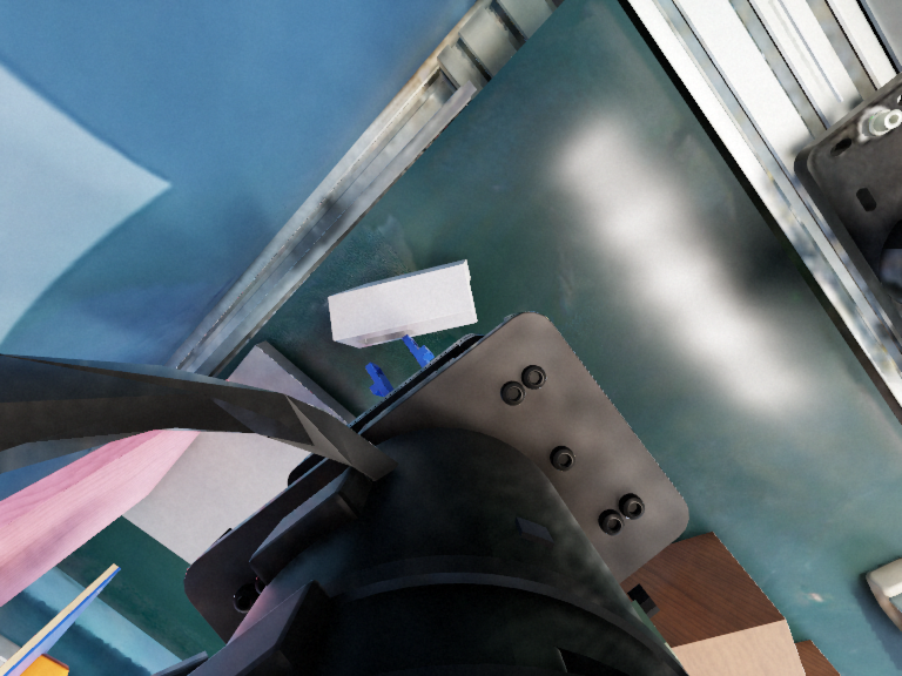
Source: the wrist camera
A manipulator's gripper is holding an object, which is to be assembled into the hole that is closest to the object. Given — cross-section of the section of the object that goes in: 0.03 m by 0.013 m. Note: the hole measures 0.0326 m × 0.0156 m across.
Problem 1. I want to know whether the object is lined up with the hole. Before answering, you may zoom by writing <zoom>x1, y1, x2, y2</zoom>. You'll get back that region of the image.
<zoom>330, 300, 450, 420</zoom>
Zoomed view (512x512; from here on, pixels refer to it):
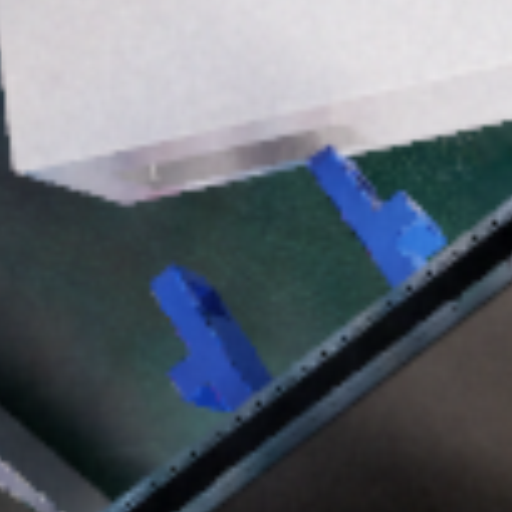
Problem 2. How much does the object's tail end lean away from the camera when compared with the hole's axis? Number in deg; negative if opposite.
-17
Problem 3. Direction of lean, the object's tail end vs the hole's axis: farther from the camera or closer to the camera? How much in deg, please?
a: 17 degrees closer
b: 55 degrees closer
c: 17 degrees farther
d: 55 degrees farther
a
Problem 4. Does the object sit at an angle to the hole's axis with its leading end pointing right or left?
Left
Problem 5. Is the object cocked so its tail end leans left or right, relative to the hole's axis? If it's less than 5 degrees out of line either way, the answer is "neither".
Right
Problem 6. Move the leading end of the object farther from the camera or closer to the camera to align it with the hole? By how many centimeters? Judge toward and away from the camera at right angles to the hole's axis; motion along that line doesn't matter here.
Hard to tell from this view: somewhere between 0.40 cm closer and 0.90 cm farther. A closer look or another angle would help.
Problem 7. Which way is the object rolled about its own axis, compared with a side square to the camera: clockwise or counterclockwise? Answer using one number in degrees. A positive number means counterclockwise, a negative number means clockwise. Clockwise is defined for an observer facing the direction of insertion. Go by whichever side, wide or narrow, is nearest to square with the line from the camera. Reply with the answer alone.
11
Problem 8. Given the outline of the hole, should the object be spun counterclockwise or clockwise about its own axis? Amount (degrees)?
0 degrees
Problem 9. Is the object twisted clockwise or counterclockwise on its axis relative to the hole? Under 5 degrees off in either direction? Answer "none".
none
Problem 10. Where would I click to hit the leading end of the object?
x=253, y=219
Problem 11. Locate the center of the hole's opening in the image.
x=244, y=158
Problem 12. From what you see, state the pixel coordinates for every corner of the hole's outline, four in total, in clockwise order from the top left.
x=107, y=174, x=342, y=122, x=374, y=142, x=156, y=190
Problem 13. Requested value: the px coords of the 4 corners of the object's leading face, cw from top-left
x=146, y=279, x=326, y=139, x=354, y=163, x=184, y=295
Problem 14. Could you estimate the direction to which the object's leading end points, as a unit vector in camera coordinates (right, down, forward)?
[-0.57, -0.74, 0.35]
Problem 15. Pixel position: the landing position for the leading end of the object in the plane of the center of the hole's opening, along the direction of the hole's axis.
x=243, y=158
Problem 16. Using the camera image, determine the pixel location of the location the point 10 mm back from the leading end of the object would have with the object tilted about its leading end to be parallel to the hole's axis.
x=264, y=292
